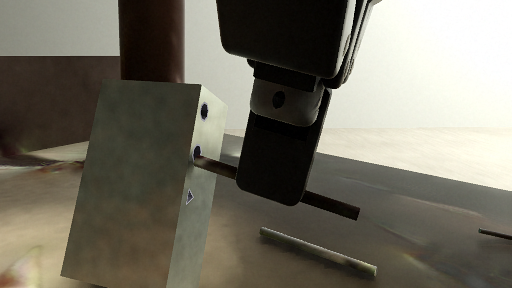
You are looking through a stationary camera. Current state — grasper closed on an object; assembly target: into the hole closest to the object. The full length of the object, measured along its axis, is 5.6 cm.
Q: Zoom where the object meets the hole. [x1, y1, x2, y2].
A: [170, 120, 270, 220]
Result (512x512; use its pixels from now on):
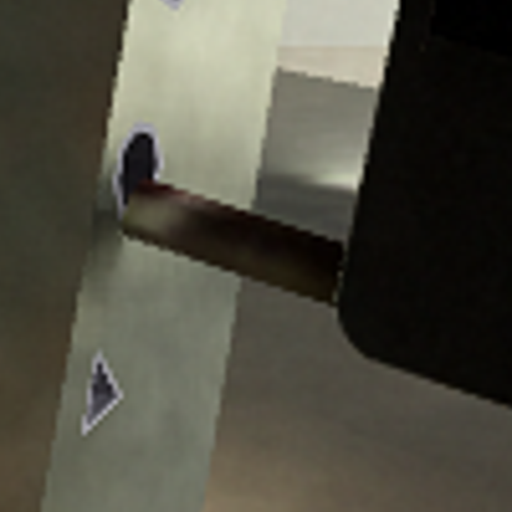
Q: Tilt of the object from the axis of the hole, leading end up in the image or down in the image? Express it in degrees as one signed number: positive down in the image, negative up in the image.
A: -11
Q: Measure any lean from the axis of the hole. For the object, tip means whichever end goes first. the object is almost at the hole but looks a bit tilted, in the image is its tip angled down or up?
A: its tip is angled up.
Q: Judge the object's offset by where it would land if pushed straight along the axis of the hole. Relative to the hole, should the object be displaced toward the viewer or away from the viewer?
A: Away from the viewer
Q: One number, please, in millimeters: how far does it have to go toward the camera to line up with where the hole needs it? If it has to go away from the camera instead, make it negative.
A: -2.4 mm
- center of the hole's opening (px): (138, 172)
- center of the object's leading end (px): (137, 208)
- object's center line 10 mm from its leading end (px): (274, 253)
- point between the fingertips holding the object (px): (510, 363)
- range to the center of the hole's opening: 14.1 cm
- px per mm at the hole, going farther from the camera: 6.5
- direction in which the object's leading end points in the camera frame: [-0.93, -0.29, 0.24]
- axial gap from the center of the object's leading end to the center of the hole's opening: 1.4 mm
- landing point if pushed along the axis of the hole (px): (118, 205)
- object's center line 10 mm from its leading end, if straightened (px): (276, 224)
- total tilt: 12°
